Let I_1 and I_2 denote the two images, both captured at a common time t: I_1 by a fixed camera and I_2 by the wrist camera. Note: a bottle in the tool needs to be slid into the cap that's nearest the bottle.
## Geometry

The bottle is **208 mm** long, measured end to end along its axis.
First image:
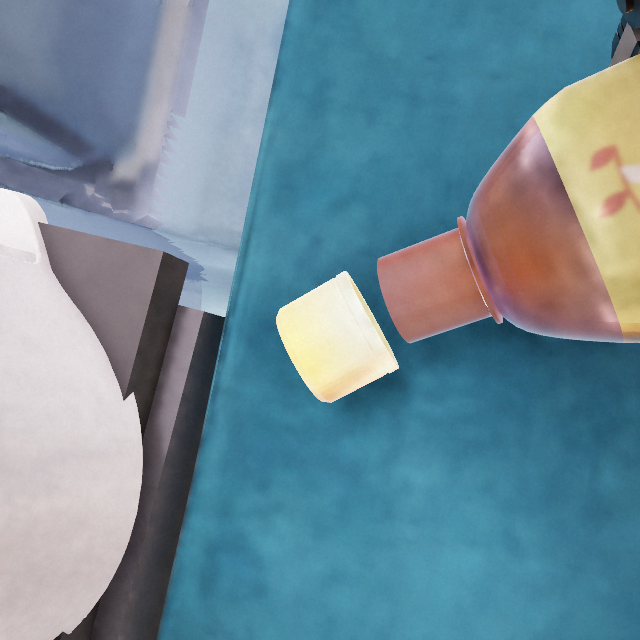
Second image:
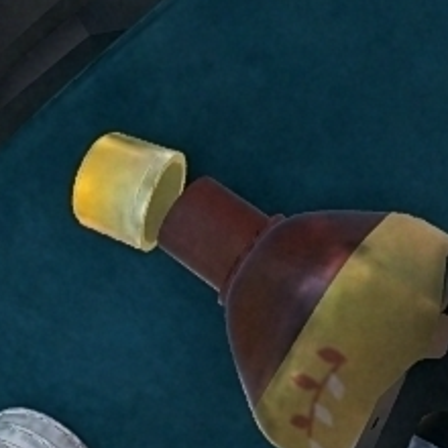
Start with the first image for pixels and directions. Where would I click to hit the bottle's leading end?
(395, 300)
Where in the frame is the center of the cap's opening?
(372, 319)
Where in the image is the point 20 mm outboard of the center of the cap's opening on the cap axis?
(435, 284)
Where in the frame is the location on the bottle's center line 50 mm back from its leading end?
(579, 230)
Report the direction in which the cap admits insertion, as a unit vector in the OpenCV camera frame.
[-0.87, 0.48, 0.12]
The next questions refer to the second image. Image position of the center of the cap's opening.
(164, 202)
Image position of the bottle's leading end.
(185, 212)
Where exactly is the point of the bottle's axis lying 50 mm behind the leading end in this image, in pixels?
(331, 311)
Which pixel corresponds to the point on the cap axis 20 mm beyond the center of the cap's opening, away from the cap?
(226, 225)
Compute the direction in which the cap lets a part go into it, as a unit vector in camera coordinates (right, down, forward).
[-0.92, -0.31, 0.25]
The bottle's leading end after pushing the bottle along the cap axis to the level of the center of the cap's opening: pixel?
(160, 203)
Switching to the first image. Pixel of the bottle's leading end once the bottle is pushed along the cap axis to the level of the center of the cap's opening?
(369, 314)
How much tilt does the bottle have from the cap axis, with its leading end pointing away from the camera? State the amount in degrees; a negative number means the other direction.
12
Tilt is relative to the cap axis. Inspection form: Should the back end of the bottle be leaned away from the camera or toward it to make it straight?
The back end should be leaned 12° away from the camera.
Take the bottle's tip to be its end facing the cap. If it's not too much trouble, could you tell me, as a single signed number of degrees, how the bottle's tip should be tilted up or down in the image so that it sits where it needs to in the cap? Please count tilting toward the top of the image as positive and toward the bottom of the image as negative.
-8°
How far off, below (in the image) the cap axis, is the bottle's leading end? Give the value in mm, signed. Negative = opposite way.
-1
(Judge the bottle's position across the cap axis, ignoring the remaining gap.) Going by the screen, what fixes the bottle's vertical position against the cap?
Bring it lower
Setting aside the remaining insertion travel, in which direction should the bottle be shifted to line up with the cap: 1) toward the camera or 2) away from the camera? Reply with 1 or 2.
2
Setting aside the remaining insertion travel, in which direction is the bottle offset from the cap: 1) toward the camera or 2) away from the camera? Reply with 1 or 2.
1
